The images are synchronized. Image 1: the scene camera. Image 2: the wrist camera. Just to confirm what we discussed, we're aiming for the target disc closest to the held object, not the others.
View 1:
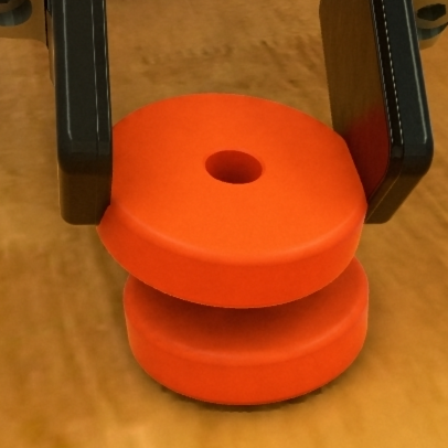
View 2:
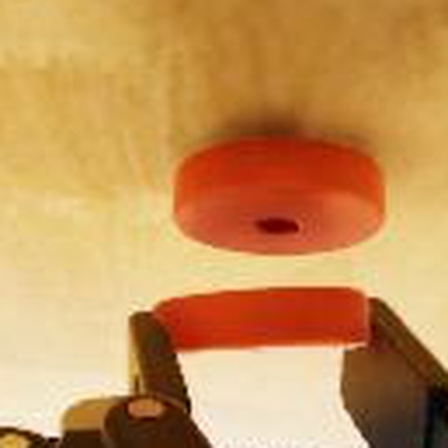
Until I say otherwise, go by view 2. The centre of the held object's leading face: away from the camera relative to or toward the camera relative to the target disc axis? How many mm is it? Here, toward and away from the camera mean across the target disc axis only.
away, 2.2 mm
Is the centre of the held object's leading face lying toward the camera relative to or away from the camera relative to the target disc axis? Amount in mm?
away, 2.2 mm
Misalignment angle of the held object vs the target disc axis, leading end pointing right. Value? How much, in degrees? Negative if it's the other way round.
-5
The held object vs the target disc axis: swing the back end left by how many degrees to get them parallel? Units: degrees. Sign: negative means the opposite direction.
5
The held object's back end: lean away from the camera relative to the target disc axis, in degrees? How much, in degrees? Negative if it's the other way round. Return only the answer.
10
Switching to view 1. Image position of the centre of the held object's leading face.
(227, 220)
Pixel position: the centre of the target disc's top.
(245, 279)
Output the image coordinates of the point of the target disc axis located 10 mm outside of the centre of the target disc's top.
(242, 223)
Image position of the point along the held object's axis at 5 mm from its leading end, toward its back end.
(230, 191)
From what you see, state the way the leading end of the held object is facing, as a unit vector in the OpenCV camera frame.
[-0.11, 0.70, 0.71]
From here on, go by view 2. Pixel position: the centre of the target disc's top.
(276, 226)
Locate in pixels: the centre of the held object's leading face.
(257, 297)
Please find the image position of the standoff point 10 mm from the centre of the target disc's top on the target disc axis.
(275, 280)
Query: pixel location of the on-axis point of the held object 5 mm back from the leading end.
(259, 325)
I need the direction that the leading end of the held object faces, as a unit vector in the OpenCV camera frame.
[-0.04, -0.99, 0.14]
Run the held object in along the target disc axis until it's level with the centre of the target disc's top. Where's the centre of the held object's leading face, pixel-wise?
(259, 230)
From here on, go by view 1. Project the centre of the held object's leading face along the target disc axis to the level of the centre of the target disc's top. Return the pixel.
(231, 291)
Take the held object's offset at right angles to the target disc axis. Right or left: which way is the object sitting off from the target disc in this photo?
left
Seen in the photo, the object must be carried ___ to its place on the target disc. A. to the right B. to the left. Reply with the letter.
A
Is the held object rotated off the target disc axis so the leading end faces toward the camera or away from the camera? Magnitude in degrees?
away, 8°
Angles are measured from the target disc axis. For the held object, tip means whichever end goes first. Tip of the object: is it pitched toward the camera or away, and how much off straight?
Away, 8°
